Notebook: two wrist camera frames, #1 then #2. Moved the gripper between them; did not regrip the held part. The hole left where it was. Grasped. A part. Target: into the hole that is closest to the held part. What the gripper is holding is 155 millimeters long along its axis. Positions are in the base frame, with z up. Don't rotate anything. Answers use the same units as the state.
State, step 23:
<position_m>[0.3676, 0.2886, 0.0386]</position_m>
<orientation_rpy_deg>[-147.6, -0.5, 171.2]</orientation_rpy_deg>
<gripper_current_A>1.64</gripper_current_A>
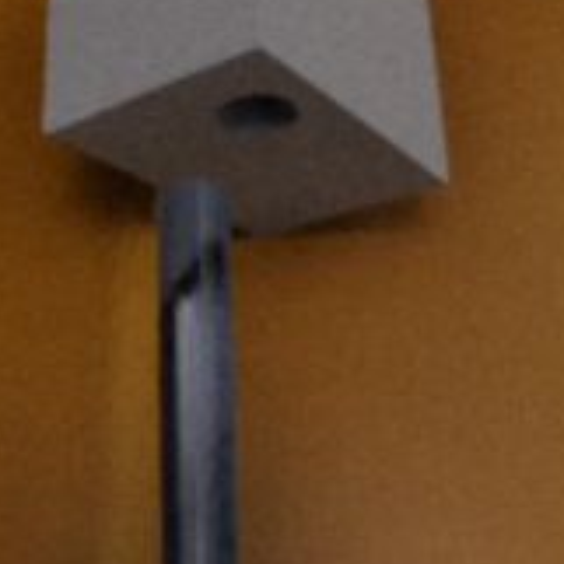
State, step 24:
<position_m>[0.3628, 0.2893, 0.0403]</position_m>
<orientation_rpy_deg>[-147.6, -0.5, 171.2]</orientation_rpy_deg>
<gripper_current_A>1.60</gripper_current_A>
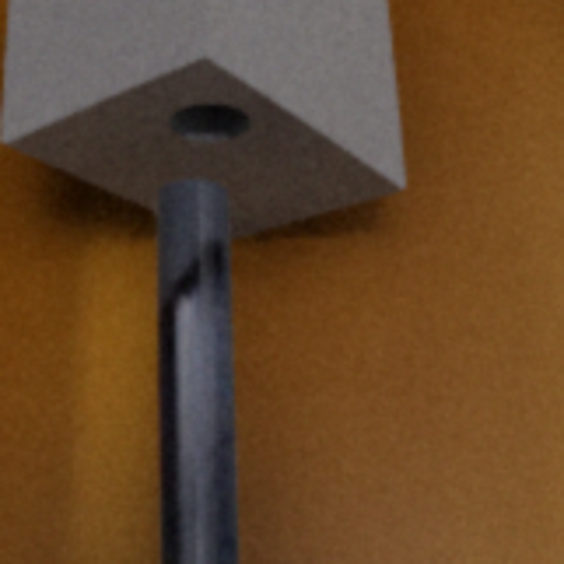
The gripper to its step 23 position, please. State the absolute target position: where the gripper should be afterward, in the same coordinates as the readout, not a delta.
[0.3676, 0.2886, 0.0386]

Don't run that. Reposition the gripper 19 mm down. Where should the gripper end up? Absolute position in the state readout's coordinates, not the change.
[0.3628, 0.2893, 0.0213]
